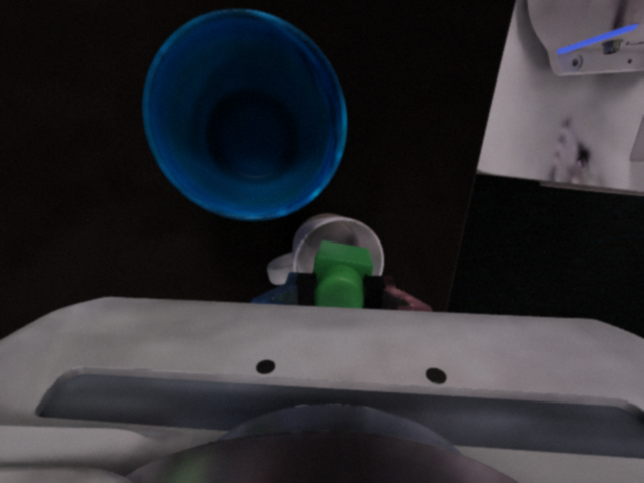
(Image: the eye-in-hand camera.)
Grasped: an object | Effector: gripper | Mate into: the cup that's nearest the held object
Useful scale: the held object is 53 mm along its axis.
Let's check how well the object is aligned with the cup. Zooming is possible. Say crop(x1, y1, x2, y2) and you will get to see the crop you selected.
crop(290, 190, 440, 340)
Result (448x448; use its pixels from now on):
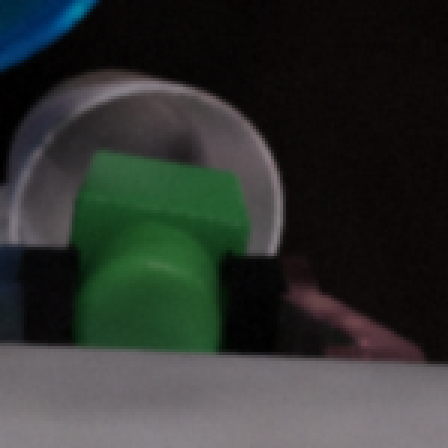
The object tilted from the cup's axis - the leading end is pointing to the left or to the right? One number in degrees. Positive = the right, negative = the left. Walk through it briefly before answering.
Leading end at [154, 229]
50 mm back along its center line: [146, 321]
If it were straight, that would be at [228, 326]
The difference has a component of 79.3 px to the left
At about 5.83 px/mm, that's 79.3 / 5.83 = 13.6 mm
Its back end leans asin(13.6 / 50) = 16° that way, so its leading end points to the right
Answer: 16
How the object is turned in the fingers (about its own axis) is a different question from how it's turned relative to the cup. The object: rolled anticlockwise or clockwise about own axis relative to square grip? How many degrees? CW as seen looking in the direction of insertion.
7° clockwise
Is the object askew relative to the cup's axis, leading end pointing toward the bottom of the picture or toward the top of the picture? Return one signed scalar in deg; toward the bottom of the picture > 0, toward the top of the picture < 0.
1
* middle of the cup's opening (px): [148, 223]
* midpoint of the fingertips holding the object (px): [148, 287]
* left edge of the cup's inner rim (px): [14, 232]
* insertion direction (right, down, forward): [-0.19, -0.24, 0.95]
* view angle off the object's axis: 18°
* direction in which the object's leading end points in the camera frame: [0.09, -0.23, 0.97]
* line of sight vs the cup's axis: 23°
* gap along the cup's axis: 5.2 mm
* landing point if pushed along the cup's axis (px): [148, 222]
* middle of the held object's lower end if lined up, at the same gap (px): [154, 231]
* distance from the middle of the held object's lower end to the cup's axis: 0.4 mm
